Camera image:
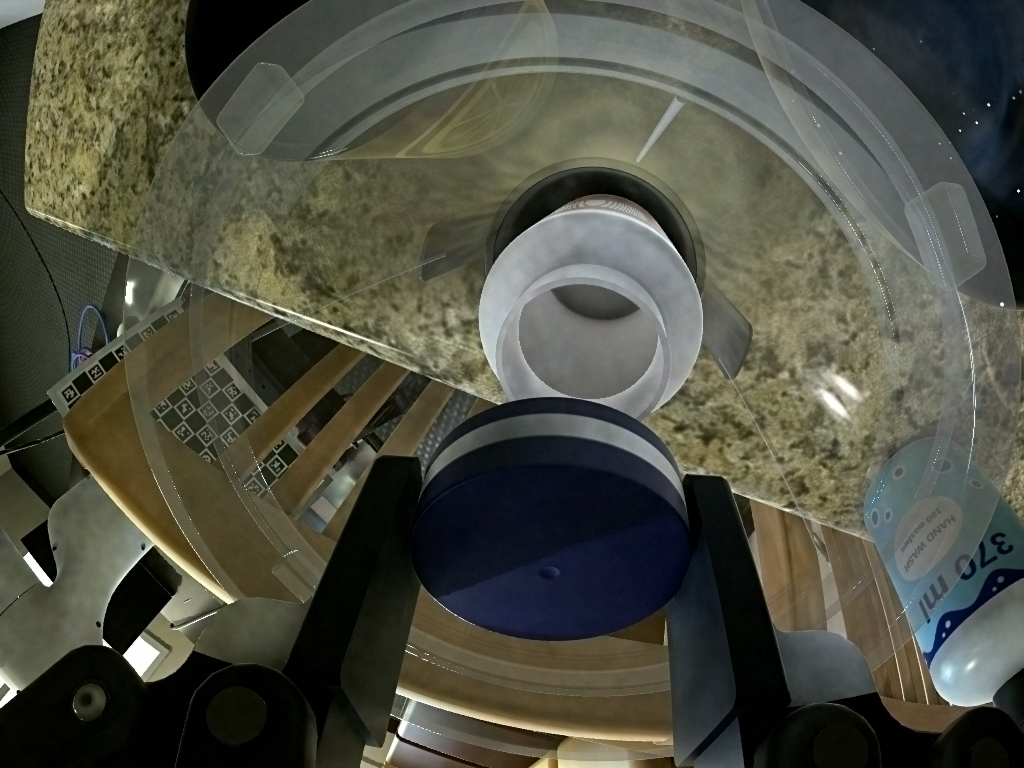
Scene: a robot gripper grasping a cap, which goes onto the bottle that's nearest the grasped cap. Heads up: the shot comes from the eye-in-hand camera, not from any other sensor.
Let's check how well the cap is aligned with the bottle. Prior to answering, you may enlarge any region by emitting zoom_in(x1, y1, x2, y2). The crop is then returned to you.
zoom_in(230, 170, 770, 710)
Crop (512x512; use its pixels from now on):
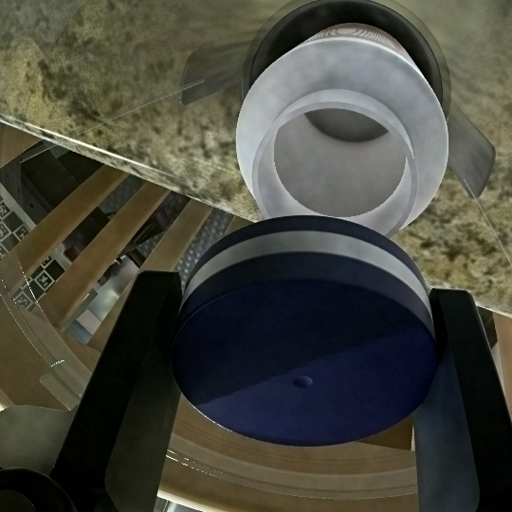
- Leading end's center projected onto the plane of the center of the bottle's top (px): (321, 250)
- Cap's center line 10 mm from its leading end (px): (303, 364)
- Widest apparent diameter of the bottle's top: 166 px
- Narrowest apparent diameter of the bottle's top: 153 px
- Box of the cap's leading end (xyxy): [184, 213, 427, 390]
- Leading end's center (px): (305, 317)
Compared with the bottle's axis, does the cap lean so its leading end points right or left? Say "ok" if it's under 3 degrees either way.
Left
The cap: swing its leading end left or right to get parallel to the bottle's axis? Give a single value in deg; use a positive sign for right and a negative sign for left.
7
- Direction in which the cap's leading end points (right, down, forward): [0.09, -0.50, 0.86]
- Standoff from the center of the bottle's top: 21.5 mm
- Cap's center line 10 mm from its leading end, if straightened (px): (295, 359)
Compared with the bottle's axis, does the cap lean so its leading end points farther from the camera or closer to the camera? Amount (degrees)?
Closer, 4 degrees
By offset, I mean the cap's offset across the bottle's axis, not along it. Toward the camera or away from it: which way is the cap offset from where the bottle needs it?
Away
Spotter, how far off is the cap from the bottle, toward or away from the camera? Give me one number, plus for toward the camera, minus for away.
-14.8 mm
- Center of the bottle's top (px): (333, 184)
